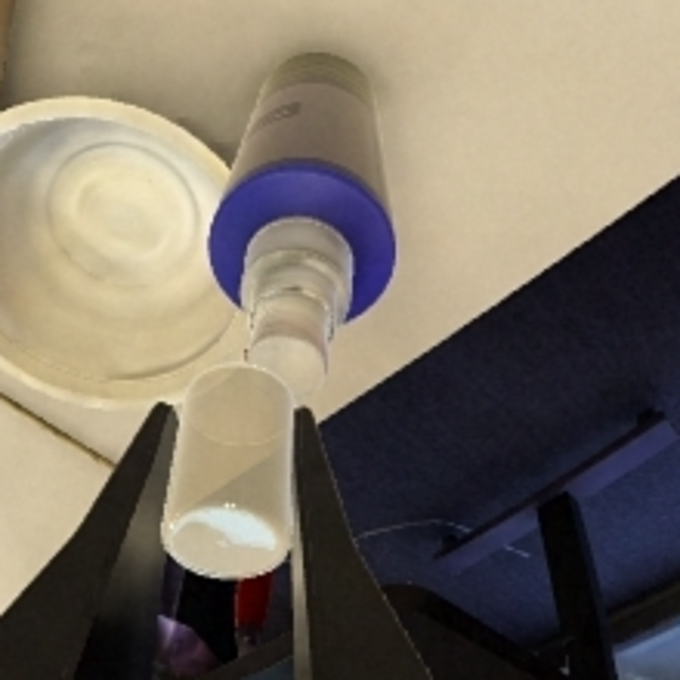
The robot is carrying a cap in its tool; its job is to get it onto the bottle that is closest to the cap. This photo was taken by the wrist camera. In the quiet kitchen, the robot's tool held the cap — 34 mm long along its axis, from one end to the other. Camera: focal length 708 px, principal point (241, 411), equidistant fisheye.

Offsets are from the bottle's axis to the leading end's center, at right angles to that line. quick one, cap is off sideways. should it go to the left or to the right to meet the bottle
to the right
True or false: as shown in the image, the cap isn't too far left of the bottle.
False
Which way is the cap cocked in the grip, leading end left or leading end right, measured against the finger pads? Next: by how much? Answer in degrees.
0.3° right
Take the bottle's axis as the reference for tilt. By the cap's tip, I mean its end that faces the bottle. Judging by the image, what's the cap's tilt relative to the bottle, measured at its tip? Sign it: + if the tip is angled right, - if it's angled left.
-3.5°
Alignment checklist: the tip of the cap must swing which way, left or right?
right
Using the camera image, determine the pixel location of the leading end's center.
(239, 406)
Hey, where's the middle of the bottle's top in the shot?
(285, 371)
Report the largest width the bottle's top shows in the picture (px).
82
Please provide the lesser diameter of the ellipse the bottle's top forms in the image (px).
64
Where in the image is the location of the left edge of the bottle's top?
(244, 364)
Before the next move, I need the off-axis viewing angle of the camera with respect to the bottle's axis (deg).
38.5
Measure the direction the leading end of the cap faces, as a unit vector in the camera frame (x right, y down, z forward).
[0.07, -0.68, 0.73]
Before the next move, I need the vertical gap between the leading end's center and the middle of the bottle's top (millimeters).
13
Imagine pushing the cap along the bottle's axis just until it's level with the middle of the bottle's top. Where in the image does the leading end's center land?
(246, 367)
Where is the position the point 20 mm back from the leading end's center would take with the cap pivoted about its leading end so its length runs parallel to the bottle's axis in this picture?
(224, 480)
